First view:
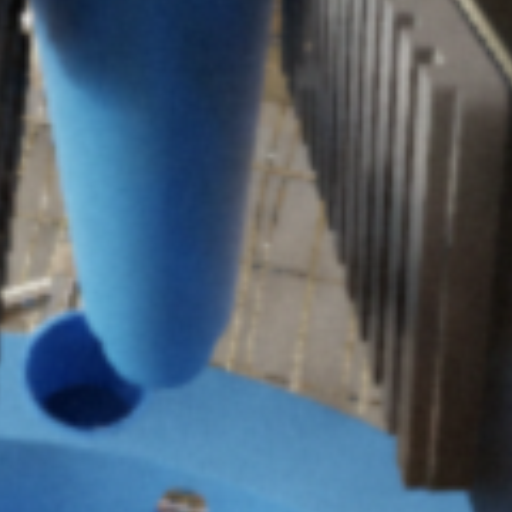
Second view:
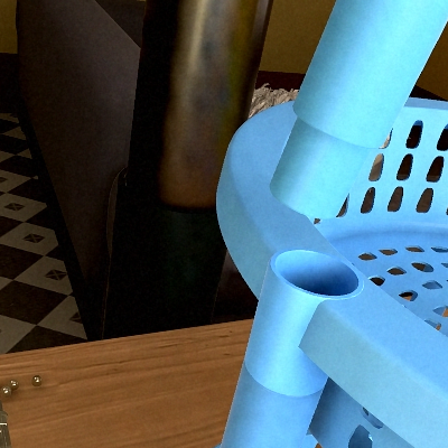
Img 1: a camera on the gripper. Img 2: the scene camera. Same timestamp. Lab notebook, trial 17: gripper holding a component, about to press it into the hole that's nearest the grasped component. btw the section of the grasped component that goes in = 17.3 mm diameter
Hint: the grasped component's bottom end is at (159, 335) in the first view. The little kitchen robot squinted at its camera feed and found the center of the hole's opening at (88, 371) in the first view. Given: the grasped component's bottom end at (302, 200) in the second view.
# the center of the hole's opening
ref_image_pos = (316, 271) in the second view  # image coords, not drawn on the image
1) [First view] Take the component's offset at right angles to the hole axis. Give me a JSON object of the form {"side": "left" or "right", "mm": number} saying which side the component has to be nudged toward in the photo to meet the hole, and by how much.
{"side": "left", "mm": 10.3}
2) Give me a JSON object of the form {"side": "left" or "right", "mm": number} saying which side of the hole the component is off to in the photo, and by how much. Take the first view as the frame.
{"side": "right", "mm": 10.3}
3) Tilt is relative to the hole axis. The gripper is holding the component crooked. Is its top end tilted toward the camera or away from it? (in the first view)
toward
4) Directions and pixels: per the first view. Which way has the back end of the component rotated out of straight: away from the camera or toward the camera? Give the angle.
Toward the camera, 8°
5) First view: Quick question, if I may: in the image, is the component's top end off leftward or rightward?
It is off 4° leftward.
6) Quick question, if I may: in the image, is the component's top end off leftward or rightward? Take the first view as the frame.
It is off 4° leftward.
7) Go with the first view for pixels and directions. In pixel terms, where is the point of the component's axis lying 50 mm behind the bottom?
(156, 201)
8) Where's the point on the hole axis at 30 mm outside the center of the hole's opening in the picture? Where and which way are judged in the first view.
(93, 281)
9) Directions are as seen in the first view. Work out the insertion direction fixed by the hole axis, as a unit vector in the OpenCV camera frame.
[-0.02, 0.55, 0.84]
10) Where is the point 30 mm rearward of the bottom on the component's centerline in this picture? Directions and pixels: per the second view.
(362, 71)
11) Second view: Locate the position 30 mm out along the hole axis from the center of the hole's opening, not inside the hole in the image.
(357, 147)
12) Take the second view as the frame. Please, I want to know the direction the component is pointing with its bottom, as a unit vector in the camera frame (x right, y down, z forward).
[-0.33, 0.78, 0.54]
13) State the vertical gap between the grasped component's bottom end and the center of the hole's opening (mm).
13.1 mm
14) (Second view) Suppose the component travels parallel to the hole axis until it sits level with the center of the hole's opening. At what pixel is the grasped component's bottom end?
(288, 250)
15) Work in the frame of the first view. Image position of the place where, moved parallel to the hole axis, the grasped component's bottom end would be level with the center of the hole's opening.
(153, 371)
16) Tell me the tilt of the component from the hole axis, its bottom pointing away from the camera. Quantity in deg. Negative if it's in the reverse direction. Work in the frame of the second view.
-3
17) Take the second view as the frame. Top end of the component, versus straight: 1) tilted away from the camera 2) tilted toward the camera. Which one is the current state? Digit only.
1
